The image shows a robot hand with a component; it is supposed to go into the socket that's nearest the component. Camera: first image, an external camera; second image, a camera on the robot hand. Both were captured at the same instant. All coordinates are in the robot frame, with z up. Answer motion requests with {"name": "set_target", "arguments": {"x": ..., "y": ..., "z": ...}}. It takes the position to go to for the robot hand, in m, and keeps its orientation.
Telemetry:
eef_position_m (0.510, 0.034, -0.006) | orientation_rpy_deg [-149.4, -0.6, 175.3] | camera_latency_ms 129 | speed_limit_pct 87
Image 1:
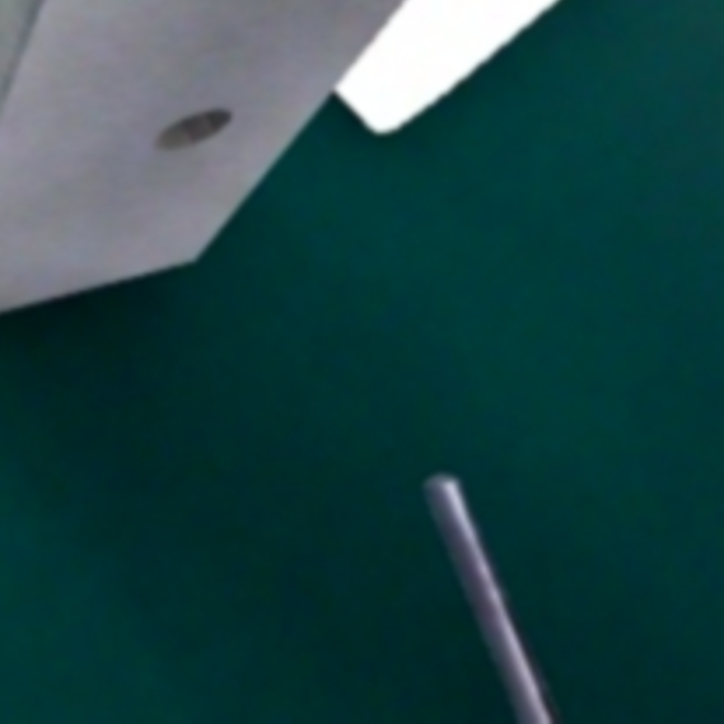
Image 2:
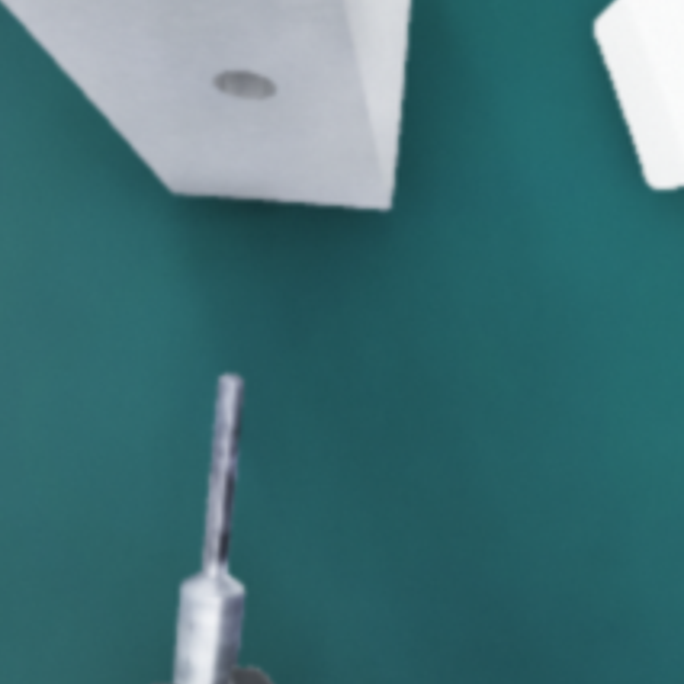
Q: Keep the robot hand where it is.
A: {"name": "set_target", "arguments": {"x": 0.510, "y": 0.034, "z": -0.006}}
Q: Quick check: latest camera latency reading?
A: 129 ms
